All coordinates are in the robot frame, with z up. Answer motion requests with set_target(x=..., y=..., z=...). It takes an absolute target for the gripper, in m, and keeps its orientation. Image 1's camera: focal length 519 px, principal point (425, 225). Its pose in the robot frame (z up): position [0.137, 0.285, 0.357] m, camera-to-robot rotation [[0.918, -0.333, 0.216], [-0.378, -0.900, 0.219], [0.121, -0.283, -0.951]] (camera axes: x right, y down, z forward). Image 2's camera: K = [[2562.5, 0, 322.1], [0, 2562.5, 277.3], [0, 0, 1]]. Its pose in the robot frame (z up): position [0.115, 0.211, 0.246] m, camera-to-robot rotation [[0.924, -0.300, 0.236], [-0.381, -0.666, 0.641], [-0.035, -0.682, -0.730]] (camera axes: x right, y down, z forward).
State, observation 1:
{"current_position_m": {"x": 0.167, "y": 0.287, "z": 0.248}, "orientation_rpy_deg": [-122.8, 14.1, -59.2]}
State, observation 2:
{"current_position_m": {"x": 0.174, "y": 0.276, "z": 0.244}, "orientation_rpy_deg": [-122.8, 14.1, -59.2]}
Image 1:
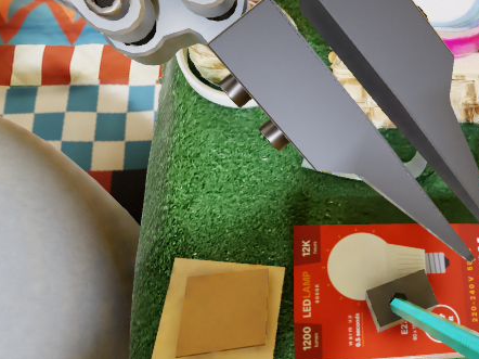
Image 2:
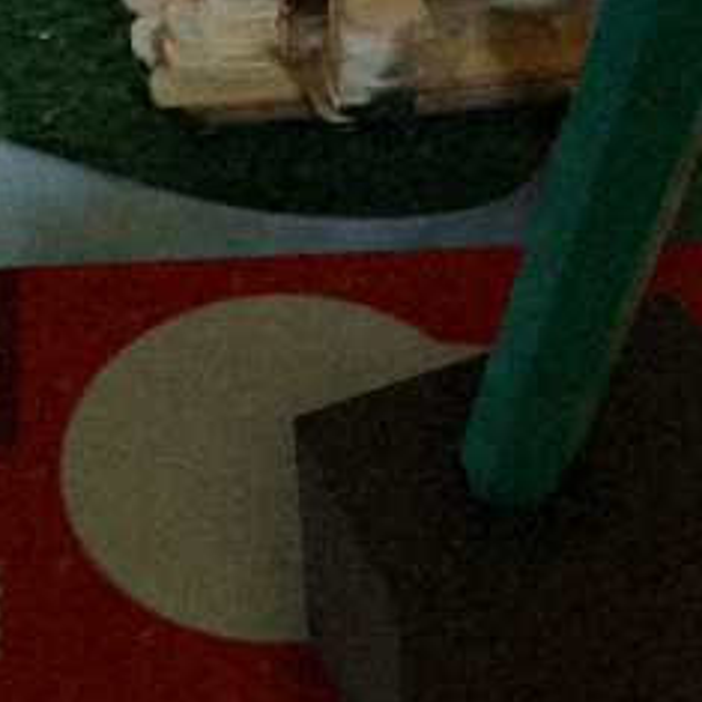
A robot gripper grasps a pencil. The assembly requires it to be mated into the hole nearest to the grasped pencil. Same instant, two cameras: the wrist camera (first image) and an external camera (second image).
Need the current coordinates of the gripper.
{"x": 0.174, "y": 0.276, "z": 0.244}

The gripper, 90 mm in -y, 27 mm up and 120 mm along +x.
set_target(x=0.294, y=0.186, z=0.271)

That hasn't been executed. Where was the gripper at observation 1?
{"x": 0.167, "y": 0.287, "z": 0.248}

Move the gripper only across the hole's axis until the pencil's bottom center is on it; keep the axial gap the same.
set_target(x=0.175, y=0.278, z=0.244)

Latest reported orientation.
[-122.8, 14.1, -59.2]
